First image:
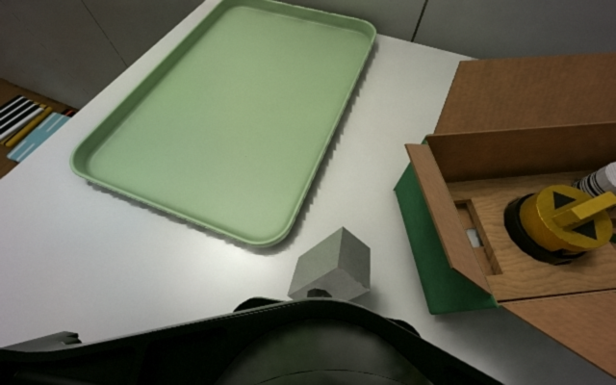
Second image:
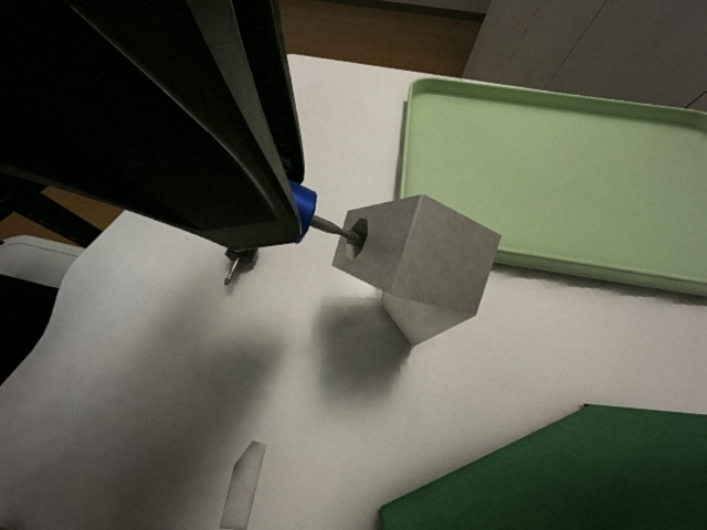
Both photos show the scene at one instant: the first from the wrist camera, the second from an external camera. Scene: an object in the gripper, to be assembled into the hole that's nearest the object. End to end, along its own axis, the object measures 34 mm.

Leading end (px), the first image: (323, 295)
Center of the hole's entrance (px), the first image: (319, 296)
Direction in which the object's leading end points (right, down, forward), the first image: [0.22, -0.54, 0.81]
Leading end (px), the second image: (358, 238)
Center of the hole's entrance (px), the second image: (356, 238)
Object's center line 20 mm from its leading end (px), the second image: (306, 218)
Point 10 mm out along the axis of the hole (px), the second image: (332, 230)
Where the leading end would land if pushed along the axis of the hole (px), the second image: (360, 239)
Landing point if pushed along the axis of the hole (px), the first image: (323, 294)
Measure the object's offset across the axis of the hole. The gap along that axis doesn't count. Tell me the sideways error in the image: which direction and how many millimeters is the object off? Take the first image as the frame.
Right, 2.5 mm
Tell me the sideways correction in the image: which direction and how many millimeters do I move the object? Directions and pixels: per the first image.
Left, 2.5 mm
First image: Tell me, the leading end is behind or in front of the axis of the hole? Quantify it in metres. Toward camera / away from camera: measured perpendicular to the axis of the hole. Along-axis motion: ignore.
In front, 0.0033 m
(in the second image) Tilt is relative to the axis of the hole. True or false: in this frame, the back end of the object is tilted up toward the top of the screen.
True
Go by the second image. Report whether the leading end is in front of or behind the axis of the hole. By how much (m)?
In front, 0.0041 m
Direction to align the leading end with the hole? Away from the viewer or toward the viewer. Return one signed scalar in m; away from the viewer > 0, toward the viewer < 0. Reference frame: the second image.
0.0041
